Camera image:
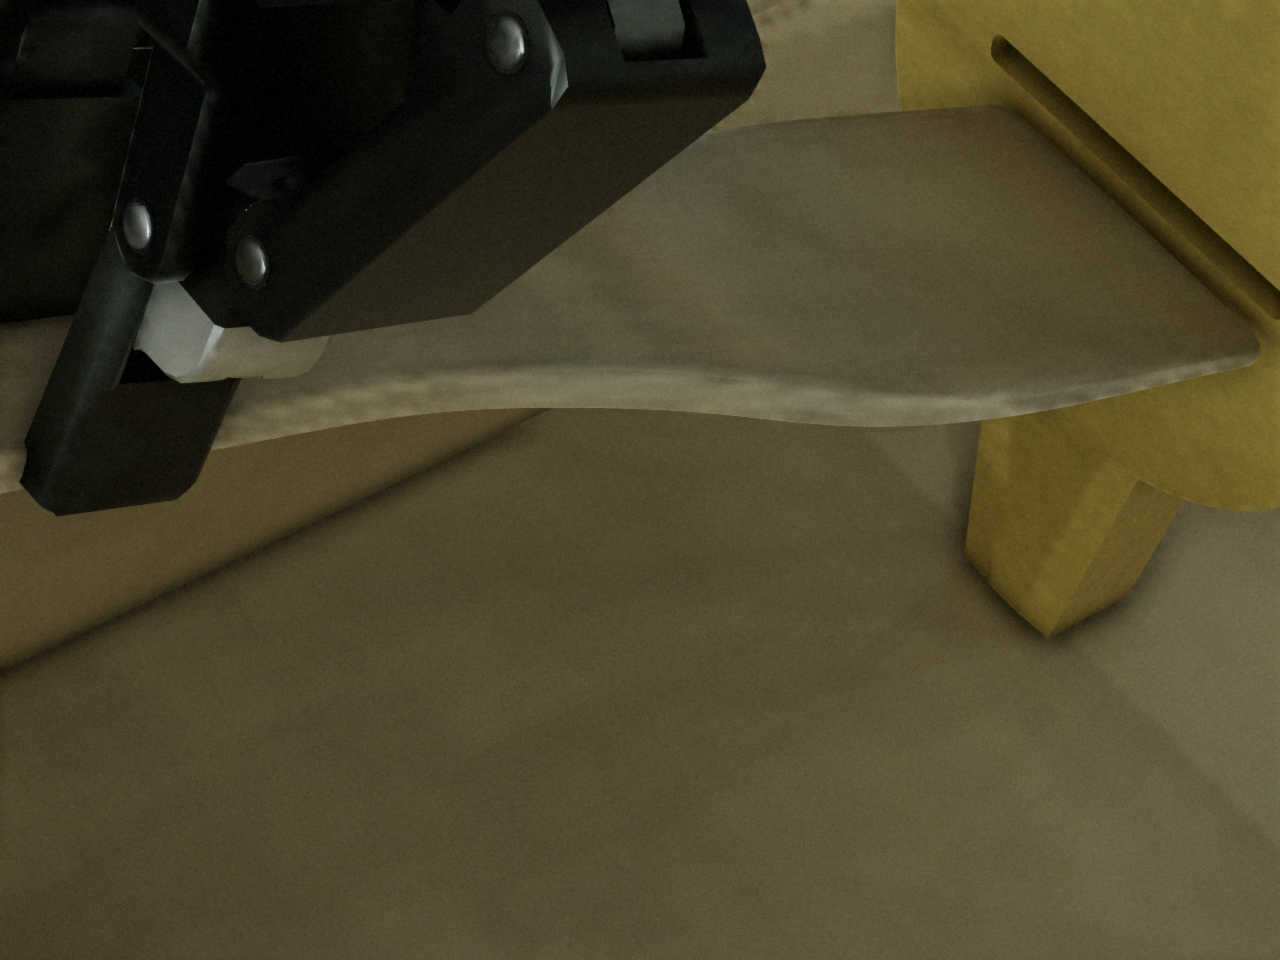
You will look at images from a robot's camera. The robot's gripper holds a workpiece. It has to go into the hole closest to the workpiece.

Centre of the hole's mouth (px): [1134, 174]
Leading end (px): [1135, 228]
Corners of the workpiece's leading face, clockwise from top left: [1020, 108], [1265, 336], [1257, 354], [1012, 125]
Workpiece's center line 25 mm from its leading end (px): [1010, 248]
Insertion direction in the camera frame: [0.78, -0.38, 0.49]
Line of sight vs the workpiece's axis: 43°
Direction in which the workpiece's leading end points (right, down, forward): [0.76, -0.14, 0.64]
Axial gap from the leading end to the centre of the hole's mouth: 1.6 mm
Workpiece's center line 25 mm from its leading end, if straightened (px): [1004, 292]
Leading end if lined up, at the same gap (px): [1126, 178]
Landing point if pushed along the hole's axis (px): [1144, 224]

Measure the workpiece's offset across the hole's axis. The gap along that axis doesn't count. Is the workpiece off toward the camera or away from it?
away

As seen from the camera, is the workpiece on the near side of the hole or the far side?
far

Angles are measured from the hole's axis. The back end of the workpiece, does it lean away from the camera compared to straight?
No

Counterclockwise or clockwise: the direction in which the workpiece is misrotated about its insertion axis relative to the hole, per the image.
counterclockwise

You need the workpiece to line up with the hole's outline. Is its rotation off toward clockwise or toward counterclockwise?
It's off toward counterclockwise.

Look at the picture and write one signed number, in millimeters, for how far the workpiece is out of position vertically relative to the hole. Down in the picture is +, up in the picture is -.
+7.0 mm

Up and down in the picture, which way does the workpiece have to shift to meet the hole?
Up

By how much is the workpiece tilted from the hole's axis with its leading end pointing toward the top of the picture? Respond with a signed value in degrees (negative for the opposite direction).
-12

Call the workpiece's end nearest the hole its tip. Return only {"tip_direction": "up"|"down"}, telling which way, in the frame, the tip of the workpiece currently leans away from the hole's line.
{"tip_direction": "down"}
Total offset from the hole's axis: 7.6 mm
